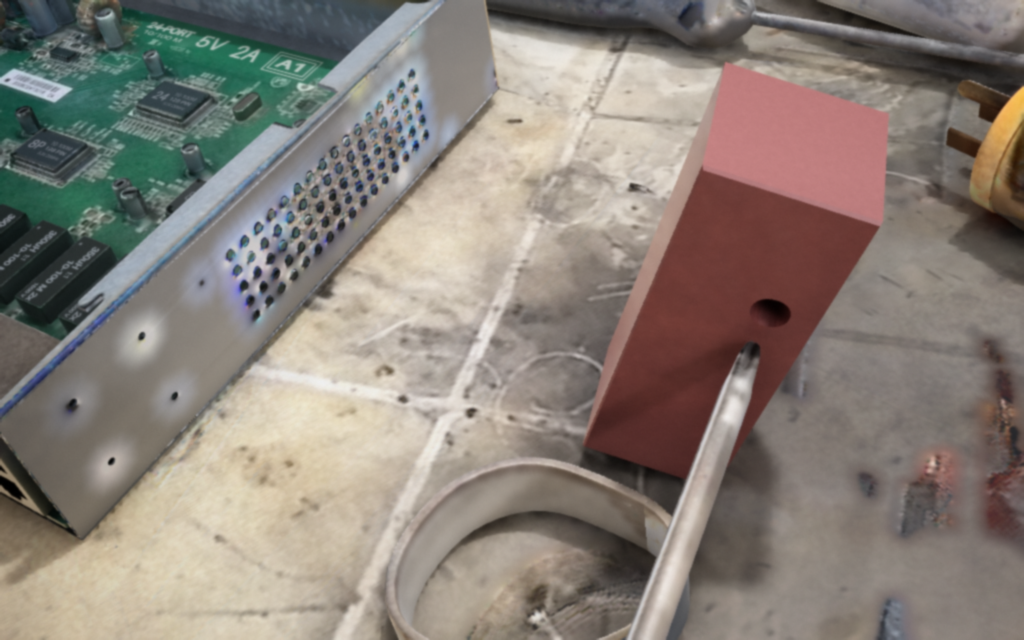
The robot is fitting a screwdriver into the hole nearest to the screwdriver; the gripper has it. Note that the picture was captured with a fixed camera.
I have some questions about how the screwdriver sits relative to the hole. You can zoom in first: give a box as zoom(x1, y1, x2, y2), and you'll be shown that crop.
zoom(640, 200, 900, 460)
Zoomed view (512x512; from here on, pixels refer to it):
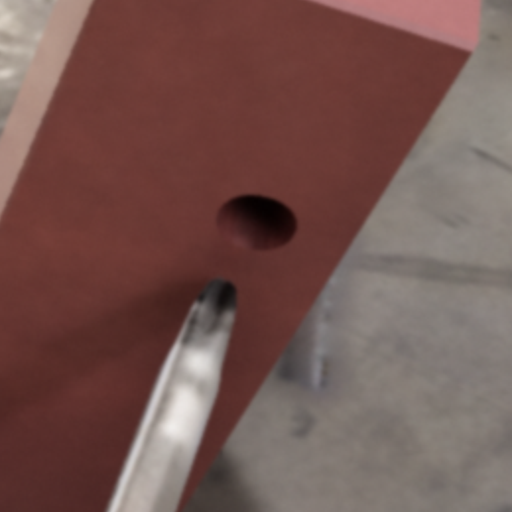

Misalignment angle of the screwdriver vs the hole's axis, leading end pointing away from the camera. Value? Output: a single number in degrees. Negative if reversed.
4

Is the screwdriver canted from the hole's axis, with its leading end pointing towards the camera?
no

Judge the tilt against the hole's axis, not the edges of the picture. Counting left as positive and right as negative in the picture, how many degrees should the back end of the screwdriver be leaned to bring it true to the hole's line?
-8°

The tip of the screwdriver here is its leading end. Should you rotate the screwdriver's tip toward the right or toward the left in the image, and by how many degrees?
Toward the left, 8°

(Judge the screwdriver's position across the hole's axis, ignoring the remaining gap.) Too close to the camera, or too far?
Too far.

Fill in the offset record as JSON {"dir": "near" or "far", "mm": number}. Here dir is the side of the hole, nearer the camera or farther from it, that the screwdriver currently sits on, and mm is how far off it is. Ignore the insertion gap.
{"dir": "far", "mm": 7.1}
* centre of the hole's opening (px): (256, 222)
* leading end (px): (224, 281)
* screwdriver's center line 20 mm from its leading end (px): (166, 438)
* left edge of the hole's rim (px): (215, 217)
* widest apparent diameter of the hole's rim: 81 px
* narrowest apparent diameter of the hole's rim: 54 px
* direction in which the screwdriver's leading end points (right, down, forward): [0.39, -0.65, 0.65]
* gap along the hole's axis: 1.1 mm
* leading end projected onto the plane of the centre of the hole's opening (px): (226, 272)
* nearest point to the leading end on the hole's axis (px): (254, 232)
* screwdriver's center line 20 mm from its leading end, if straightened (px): (198, 455)
